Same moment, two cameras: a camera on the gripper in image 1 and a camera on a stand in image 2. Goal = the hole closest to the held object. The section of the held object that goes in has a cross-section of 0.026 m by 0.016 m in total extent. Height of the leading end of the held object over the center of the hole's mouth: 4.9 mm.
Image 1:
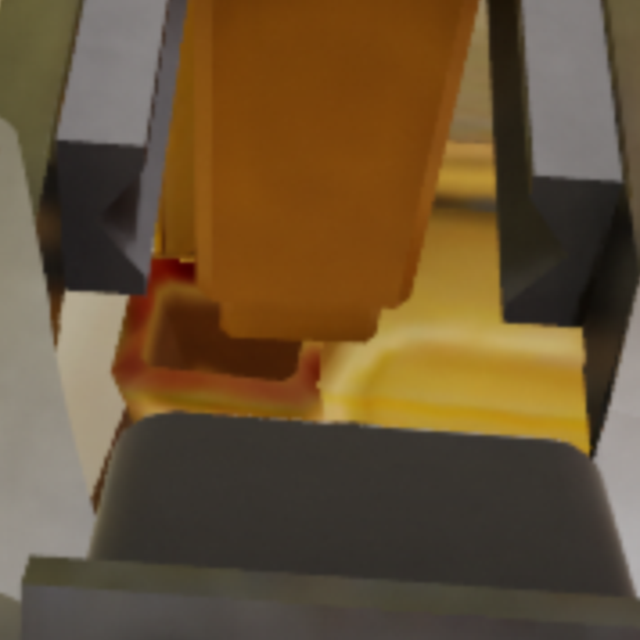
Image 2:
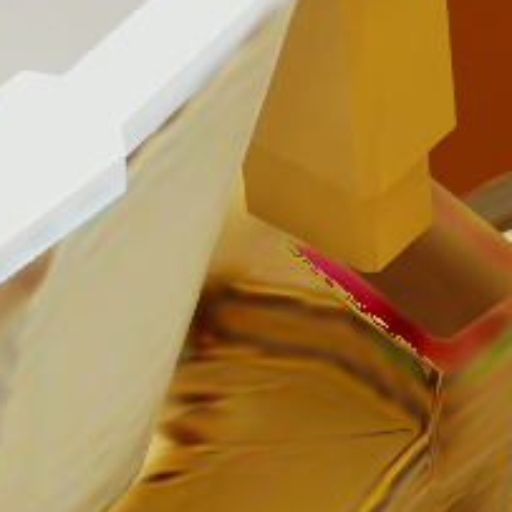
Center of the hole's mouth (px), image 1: (225, 329)
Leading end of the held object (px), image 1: (299, 297)
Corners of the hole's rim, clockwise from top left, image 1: (158, 276), (311, 292), (295, 384), (137, 366)
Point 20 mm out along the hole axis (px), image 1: (209, 275)
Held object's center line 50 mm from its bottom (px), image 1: (315, 143)
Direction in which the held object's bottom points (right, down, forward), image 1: [-0.05, 0.48, 0.87]
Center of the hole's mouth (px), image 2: (420, 263)
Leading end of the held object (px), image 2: (338, 211)
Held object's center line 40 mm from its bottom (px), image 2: (318, 11)
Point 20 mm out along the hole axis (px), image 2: (425, 174)
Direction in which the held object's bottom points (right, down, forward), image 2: [0.09, 0.71, 0.70]
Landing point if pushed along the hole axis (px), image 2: (337, 233)
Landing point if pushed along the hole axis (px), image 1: (301, 310)
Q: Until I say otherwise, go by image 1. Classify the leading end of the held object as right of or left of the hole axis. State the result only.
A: Right
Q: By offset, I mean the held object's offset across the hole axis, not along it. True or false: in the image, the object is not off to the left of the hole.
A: True
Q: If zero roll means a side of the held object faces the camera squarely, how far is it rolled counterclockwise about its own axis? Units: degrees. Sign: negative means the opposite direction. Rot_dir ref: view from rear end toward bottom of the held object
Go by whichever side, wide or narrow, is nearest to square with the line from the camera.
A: 4
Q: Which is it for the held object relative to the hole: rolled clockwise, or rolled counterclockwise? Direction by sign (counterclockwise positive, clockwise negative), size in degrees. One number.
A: 8
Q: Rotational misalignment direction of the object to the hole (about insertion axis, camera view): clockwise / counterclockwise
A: counterclockwise
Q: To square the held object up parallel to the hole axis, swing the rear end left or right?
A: Left
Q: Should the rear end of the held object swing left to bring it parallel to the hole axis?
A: Yes
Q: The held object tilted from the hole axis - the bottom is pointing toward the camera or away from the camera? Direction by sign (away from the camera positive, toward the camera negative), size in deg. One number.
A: 2
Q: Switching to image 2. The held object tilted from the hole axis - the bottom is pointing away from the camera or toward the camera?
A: Toward
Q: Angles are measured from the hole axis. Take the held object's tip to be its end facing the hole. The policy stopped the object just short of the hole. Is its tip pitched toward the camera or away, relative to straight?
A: Its tip is pitched toward the camera.
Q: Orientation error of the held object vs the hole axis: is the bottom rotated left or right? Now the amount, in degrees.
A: Right, 6°
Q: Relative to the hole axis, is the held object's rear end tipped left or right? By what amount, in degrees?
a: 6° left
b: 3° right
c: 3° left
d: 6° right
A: a
